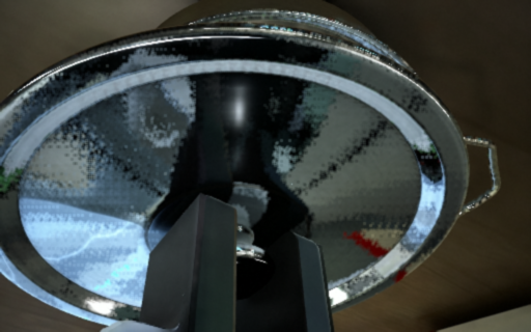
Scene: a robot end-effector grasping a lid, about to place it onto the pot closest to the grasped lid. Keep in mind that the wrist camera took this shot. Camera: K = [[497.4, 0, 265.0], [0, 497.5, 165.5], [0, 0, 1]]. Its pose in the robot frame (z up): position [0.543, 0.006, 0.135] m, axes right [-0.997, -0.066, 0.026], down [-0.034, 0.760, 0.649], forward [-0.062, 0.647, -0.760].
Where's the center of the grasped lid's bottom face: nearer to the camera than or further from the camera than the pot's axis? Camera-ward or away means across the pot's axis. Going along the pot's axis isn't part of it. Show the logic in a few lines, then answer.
Leading end at (228, 225), pot at (263, 180)
Gap along the axis ≈ 32.3 mm
Pushed straight on, it lands at (232, 133)
Its miss has a component of 47.0 px nearer to the camera
Scale that way ≈ 2.85 px/mm
Offset = 47.0 / 2.85 = 16.5 mm
So: Nearer
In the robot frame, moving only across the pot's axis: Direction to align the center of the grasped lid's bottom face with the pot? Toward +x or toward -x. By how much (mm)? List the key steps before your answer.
Move to the right ≈ 8.4 mm, along [-1.00, -0.04, 0.00]
Move further from the camera ≈ 16.5 mm, along [-0.04, 1.00, 0.00]
x: 8.4 × -1.0 + 16.5 × -0.04 = -9.1 mm
So: -x, 9.1 mm
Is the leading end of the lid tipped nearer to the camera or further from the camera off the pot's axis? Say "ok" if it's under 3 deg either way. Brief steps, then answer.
If it were straight, the lid would be seen about 47° from end-on
It's seen about 55° from end-on
Its back end leans 55 - 47 = 8° further from the camera, so its leading end points nearer to the camera
So: Nearer
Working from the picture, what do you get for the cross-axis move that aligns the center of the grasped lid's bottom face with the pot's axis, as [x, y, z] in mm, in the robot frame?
[-9.1, 16.1, 0.0]
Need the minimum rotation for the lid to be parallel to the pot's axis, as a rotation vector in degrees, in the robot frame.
[7, 5, 0]
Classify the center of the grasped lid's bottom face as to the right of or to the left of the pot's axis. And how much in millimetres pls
Left, 8.4 mm
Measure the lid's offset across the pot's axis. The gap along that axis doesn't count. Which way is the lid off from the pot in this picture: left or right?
left
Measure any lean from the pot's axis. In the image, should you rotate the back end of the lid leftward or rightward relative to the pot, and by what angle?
Leftward, 4°
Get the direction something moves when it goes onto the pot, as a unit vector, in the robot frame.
[0.00, 0.00, -1.00]
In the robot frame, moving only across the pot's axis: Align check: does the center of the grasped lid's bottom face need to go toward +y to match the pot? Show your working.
Move to the right ≈ 8.4 mm, along [-1.00, -0.04, 0.00]
Move further from the camera ≈ 16.5 mm, along [-0.04, 1.00, 0.00]
y: 8.4 × -0.04 + 16.5 × 1.0 = 16.2 mm
So: Yes
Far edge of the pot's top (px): (260, 288)
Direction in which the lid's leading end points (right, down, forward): [-0.10, -0.74, 0.66]
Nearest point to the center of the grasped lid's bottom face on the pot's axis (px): (266, 274)
